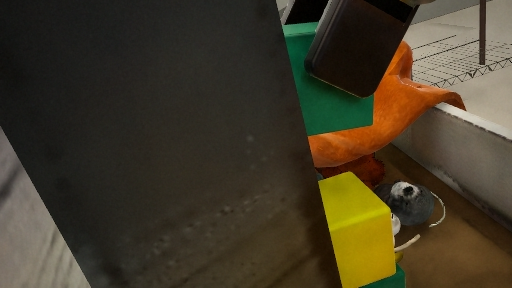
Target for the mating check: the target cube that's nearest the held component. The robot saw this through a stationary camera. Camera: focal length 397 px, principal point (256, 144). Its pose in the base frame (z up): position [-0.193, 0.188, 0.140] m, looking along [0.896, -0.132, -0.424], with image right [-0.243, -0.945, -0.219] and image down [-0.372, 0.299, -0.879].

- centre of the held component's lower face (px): (309, 119)
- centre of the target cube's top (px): (330, 198)
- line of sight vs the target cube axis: 55°
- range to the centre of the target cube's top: 14.2 cm
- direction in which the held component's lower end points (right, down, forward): [0.07, 0.93, 0.36]
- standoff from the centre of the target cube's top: 29.5 mm
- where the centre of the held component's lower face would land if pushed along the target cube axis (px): (323, 194)
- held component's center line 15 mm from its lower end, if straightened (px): (302, 76)

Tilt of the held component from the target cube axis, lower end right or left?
left

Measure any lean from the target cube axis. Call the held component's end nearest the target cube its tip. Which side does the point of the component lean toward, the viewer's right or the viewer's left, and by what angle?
The viewer's left, 8°

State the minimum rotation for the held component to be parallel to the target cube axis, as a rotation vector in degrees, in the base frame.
[-9, -2, 0]

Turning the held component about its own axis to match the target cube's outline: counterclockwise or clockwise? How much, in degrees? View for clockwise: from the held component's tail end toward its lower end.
2° clockwise

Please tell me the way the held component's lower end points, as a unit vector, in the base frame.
[-0.04, 0.16, -0.99]

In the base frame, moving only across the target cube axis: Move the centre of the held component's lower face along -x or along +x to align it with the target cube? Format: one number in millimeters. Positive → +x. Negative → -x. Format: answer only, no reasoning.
-3.9

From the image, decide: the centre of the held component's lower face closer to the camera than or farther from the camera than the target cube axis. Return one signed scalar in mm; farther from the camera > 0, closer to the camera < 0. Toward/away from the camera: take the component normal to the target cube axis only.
+3.4

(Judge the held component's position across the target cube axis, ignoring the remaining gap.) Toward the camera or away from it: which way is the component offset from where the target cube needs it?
Away

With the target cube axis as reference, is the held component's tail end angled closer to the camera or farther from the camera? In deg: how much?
5° farther

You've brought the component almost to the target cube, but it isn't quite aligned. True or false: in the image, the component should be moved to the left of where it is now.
False

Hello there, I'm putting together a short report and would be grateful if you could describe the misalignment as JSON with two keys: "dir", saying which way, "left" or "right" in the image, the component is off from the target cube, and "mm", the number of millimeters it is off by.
{"dir": "left", "mm": 2.2}
